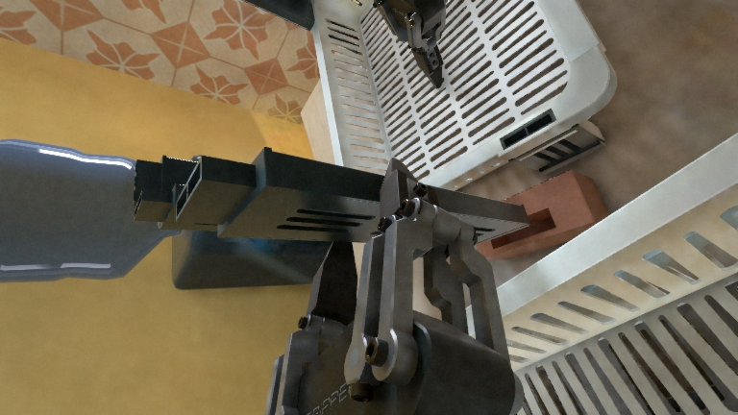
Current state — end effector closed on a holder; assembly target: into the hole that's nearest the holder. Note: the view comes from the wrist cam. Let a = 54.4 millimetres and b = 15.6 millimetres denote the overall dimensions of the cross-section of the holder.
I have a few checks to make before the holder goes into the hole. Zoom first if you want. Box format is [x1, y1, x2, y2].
[360, 80, 660, 380]
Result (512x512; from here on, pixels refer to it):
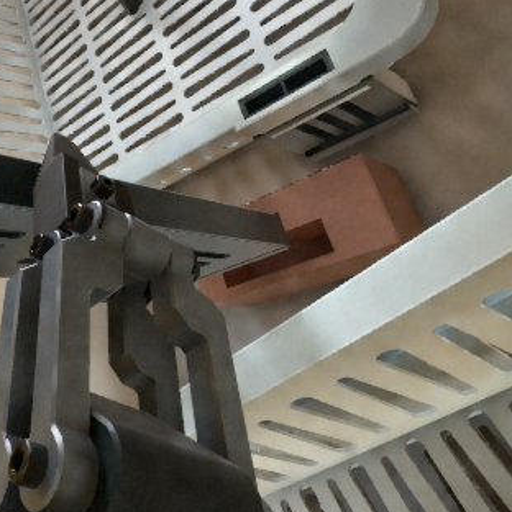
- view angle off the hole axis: 26.7°
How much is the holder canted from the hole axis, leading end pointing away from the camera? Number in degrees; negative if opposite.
+0.9
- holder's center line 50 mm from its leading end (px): (187, 246)
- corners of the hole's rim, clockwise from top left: (217, 258), (320, 217), (334, 251), (227, 288)
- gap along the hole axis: 16.6 mm
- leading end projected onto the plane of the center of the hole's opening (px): (265, 255)
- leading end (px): (247, 253)
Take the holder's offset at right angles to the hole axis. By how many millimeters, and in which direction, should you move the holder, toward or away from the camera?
2.9 mm toward the camera
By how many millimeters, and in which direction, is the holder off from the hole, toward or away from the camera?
2.9 mm away from the camera
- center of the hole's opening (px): (271, 255)
